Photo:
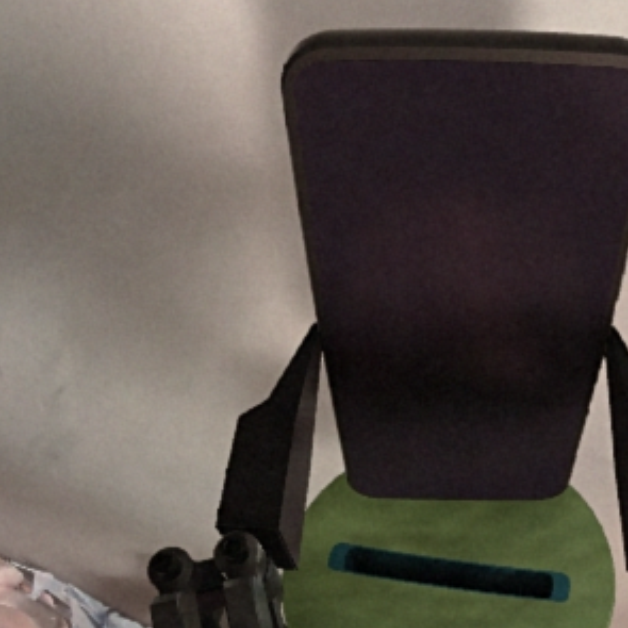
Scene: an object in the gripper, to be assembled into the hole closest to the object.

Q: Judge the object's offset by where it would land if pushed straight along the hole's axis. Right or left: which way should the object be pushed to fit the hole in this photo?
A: It should be pushed to the left.
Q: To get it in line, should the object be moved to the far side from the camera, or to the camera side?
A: To the camera side, 19.9 mm.
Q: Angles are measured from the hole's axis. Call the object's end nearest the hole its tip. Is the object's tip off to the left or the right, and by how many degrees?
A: The left, 2°
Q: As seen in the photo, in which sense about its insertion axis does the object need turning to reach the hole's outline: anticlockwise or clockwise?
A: clockwise
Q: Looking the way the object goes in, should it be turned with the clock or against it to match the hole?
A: With it
